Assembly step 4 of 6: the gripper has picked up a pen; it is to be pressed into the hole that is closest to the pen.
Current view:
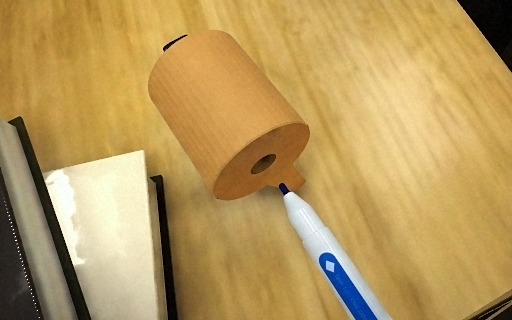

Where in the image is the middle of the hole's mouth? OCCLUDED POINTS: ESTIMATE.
(263, 164)
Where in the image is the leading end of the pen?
(280, 183)
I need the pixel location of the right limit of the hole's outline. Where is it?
(275, 155)
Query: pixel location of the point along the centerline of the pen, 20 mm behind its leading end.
(311, 230)
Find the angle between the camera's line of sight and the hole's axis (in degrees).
68
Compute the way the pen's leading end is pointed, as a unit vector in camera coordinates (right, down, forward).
[-0.49, -0.75, 0.44]
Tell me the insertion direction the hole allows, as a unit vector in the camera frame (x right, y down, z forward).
[-0.55, -0.74, 0.39]
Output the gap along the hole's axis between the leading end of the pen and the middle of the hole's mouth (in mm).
11.7
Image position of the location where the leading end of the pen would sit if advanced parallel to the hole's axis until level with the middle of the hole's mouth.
(262, 159)
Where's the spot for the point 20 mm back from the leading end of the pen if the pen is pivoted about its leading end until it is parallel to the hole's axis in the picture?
(314, 229)
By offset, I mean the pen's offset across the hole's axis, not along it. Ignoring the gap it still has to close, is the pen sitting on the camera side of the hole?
Yes
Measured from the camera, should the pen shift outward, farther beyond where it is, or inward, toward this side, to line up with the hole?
Outward
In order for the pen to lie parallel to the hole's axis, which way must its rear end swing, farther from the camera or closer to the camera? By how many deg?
3° farther
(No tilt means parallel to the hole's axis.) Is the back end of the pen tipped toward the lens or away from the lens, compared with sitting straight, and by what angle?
Toward the lens, 3°
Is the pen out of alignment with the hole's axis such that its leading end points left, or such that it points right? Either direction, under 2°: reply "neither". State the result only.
right
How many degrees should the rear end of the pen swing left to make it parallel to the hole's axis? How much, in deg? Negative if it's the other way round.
-3
